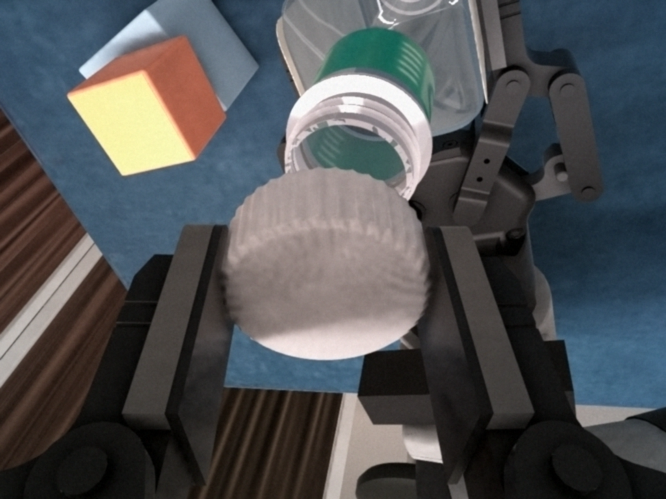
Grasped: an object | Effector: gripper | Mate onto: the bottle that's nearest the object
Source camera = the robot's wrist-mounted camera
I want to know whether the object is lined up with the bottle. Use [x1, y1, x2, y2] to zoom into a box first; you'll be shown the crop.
[120, 0, 510, 390]
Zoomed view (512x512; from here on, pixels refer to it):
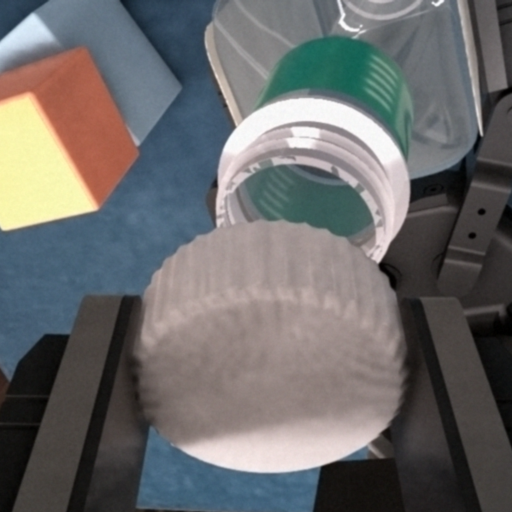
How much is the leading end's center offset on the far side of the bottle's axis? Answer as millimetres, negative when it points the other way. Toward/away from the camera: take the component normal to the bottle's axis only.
-3
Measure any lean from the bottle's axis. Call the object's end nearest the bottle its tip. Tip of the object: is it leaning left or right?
Left.
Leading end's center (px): [270, 324]
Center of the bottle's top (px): [298, 234]
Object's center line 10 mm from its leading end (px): [270, 375]
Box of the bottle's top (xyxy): [216, 156, 384, 299]
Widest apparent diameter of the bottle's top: 170 px
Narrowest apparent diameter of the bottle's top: 140 px
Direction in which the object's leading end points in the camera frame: [-0.01, -0.68, 0.73]
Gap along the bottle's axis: 27 mm
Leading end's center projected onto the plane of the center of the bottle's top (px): [300, 222]
